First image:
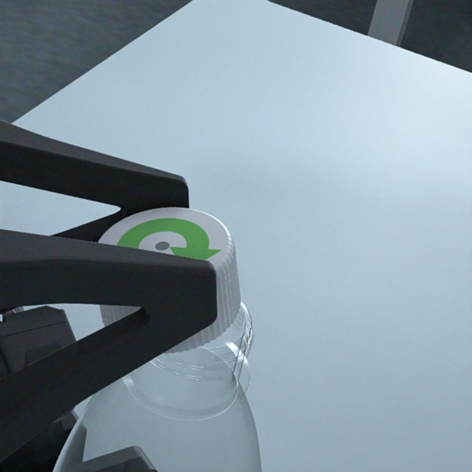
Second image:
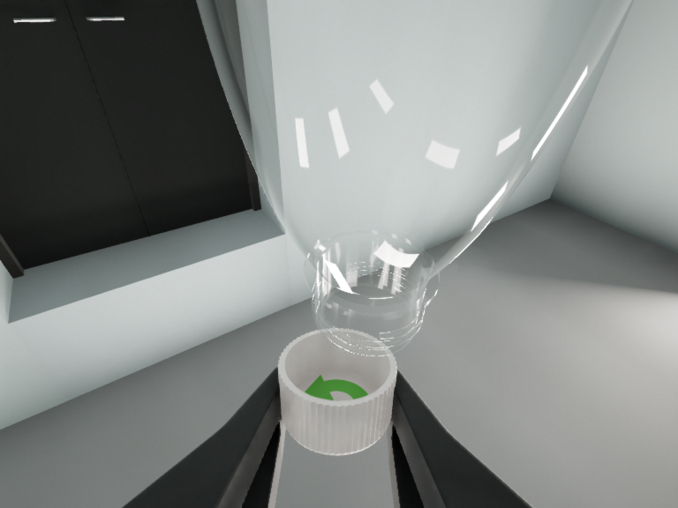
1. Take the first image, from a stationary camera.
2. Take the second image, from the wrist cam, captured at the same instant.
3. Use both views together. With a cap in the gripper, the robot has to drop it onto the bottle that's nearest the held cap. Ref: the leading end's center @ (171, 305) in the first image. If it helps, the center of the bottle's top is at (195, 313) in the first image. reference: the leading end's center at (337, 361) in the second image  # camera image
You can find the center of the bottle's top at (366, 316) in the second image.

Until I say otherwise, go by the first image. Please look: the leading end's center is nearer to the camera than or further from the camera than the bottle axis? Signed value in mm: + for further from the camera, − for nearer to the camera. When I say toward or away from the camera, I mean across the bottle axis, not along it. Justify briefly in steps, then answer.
The first image: leading end at (171, 305), bottle at (195, 313)
The second image: leading end at (337, 361), bottle at (366, 316)
Let g be the gap along the axis, d the offset away from the first image's camera, and s the offset to the right in the first image
s ≈ -5.9 mm
In the first image it looks 0.6 mm out along the axis: 0.79 g + 0.61 d + 0.01 s = 0.6
In the second image it looks -6.4 mm across the axis (right is positive): 0.91 d - 0.41 s = -6.4
Solving: g = 8.3 mm, d = -9.7 mm
Final answer: -9.7
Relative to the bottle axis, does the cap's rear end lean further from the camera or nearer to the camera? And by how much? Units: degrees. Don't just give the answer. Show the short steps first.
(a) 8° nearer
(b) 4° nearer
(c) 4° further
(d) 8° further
Leading end at (171, 305)
10 mm back along its center line: (166, 271)
If it were straight, that would be at (178, 270)
The difference has a component of 2.0 px nearer to the camera
At about 2.68 px/mm, that's 2.0 / 2.68 = 0.7 mm
Its rear end leans asin(0.7 / 10) = 4° that way, so its leading end points further from the camera
Final answer: b
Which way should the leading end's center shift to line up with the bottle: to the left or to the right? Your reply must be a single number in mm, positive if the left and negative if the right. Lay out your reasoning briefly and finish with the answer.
Leading end at (171, 305), bottle at (195, 313)
Gap along the axis ≈ 8.4 mm
Pushed straight on, it lands at (165, 333)
Its miss has a component of 25.4 px to the left
Scale that way ≈ 4.29 px/mm
Offset = 25.4 / 4.29 = 5.9 mm
Final answer: -5.9
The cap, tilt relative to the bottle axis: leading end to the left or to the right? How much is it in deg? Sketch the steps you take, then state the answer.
Leading end at (171, 305)
10 mm back along its center line: (166, 271)
If it were straight, that would be at (178, 270)
The difference has a component of 11.4 px to the left
At about 4.55 px/mm, that's 11.4 / 4.55 = 2.5 mm
Its rear end leans asin(2.5 / 10) = 14° that way, so its leading end points to the right
Final answer: Right, 14°
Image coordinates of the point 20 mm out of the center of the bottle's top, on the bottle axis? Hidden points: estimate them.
(210, 245)
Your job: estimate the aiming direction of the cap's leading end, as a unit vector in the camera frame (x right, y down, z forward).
[0.07, 0.79, 0.61]
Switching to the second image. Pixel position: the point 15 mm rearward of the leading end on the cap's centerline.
(336, 404)
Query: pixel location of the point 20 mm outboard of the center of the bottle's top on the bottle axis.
(361, 361)
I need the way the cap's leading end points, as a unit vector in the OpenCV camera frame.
[0.02, -0.93, -0.37]
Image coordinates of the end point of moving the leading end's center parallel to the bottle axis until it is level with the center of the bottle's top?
(338, 340)
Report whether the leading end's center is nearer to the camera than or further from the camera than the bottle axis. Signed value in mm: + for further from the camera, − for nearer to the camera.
-9.0
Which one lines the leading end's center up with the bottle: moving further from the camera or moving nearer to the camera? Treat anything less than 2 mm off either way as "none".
Further
